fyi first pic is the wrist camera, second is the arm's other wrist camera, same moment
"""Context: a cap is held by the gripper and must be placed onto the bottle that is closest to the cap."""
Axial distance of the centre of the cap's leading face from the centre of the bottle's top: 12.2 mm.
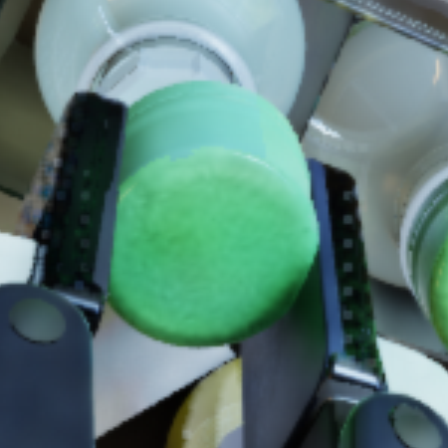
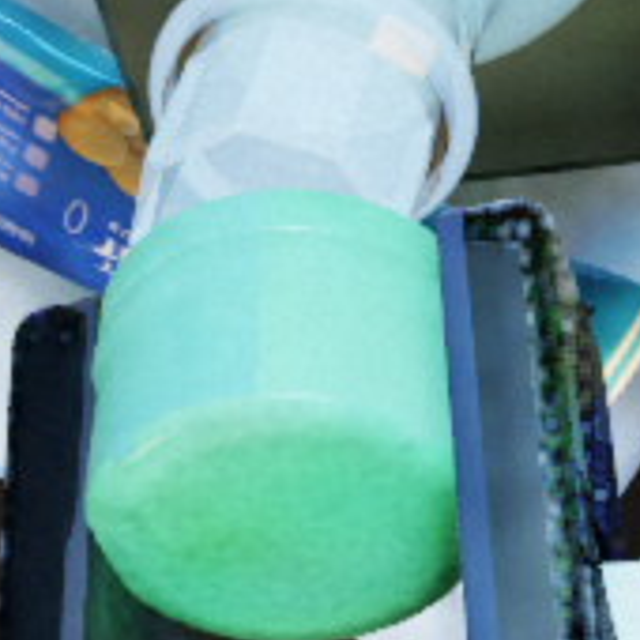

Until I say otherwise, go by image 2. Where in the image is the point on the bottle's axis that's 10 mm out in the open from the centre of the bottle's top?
[236, 322]

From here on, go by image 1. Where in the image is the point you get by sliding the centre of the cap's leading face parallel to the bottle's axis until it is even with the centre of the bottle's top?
[198, 152]

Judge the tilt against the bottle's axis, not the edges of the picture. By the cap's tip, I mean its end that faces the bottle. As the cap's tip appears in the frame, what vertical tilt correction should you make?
Tip tilted down

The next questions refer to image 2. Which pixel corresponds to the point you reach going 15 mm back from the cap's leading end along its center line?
[286, 504]

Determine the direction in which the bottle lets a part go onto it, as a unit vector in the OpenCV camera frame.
[0.19, -0.63, 0.75]

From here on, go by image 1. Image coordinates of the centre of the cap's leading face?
[198, 178]

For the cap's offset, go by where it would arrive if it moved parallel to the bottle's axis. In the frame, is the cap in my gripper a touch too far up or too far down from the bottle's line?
down

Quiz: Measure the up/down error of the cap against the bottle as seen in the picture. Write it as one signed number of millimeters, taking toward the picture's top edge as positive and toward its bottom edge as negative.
-1.4 mm

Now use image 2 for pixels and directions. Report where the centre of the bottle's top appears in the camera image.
[265, 237]

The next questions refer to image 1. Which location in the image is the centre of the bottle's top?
[163, 142]

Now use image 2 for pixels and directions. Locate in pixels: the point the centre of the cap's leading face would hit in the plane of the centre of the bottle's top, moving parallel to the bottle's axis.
[325, 225]

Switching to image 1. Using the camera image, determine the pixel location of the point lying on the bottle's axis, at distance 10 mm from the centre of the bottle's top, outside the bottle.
[161, 162]

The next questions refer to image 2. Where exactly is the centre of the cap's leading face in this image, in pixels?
[293, 329]

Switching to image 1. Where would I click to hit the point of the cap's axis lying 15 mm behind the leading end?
[205, 241]

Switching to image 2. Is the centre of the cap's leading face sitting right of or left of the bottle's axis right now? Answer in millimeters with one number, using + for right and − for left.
3.9

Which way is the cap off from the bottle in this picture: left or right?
right

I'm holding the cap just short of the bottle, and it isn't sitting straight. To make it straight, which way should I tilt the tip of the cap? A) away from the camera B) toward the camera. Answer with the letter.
A
